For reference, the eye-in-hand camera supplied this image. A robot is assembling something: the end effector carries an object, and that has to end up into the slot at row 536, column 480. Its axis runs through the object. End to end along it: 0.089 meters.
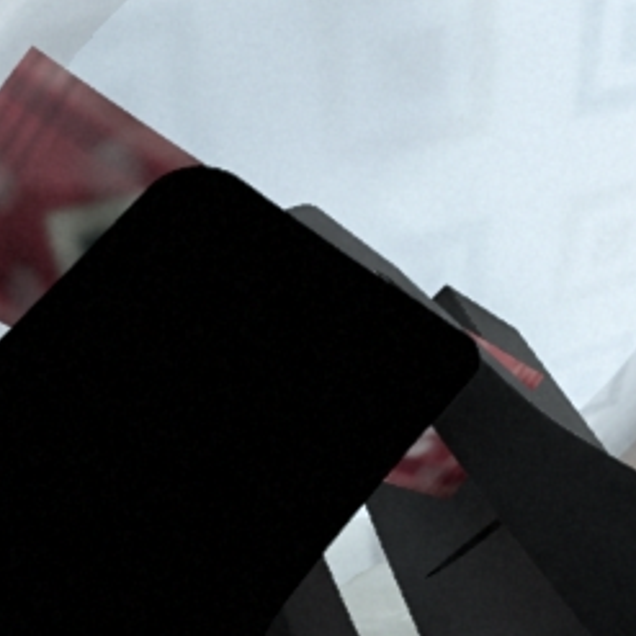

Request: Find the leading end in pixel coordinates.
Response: (496, 440)
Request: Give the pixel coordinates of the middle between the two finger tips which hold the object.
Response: (275, 334)
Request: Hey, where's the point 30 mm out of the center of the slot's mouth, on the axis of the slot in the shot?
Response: (352, 508)
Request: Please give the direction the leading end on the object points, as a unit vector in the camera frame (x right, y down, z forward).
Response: [0.66, 0.51, 0.55]
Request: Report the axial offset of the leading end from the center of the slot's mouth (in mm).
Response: 5
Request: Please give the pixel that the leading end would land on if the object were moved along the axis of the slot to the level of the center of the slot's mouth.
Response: (511, 446)
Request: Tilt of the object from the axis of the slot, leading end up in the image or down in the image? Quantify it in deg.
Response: 0.5° down
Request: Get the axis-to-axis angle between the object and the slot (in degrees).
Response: 0.9
